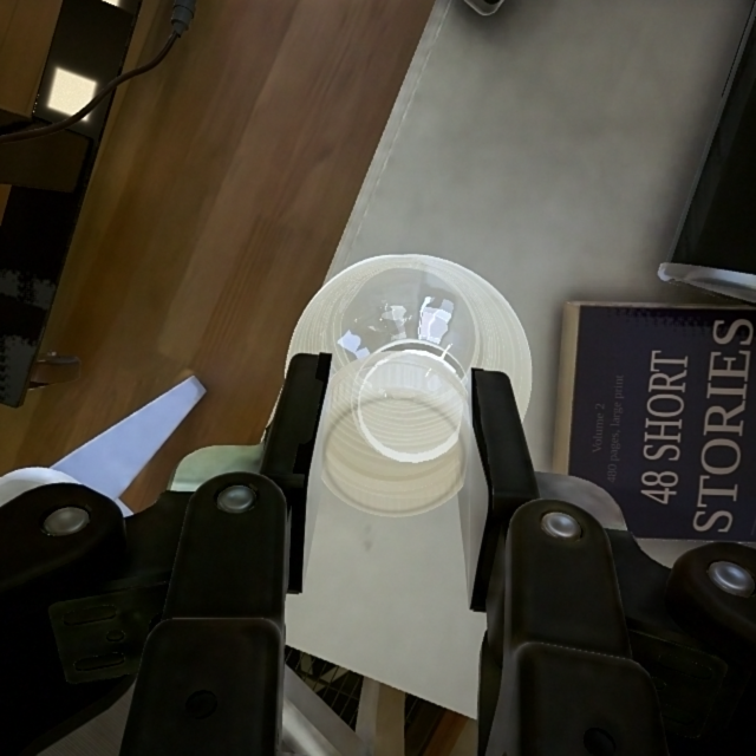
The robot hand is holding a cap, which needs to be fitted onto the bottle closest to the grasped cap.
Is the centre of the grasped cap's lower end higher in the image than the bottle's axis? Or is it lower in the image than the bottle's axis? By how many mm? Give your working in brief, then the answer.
Leading end at x=394, y=419, bottle at x=412, y=408
Gap along the axis ≈ 12.8 mm
Pushed straight on, it lands at x=394, y=406
Its miss has a component of 2.5 px toward the top of the picture
Scale that way ≈ 5.02 px/mm
Offset = 2.5 / 5.02 = 0.5 mm
So: higher, 0.5 mm

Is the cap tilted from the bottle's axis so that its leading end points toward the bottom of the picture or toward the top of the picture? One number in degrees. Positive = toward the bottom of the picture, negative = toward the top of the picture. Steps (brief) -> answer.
Leading end at x=394, y=419
10 mm back along its center line: x=394, y=452
If it were straight, that would be at x=395, y=432
The difference has a component of 21.7 px toward the bottom of the picture
At about 5.92 px/mm, that's 21.7 / 5.92 = 3.7 mm
Its tail end leans asin(3.7 / 10) = 22° that way, so its leading end points toward the top of the picture
So: -22

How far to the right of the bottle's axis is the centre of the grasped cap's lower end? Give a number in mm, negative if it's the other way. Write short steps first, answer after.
Leading end at x=394, y=419, bottle at x=412, y=408
Gap along the axis ≈ 12.8 mm
Pushed straight on, it lands at x=394, y=406
Its miss has a component of 18.3 px to the left
Scale that way ≈ 5.11 px/mm
Offset = 18.3 / 5.11 = 3.6 mm
So: -3.6

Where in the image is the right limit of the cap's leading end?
x=473, y=420

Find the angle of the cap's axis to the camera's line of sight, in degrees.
33°

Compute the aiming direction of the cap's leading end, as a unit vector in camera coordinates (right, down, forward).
[0.03, -0.50, 0.87]

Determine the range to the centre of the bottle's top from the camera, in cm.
13.9 cm

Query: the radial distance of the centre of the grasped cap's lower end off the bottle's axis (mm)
3.6 mm

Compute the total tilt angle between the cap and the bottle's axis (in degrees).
22°
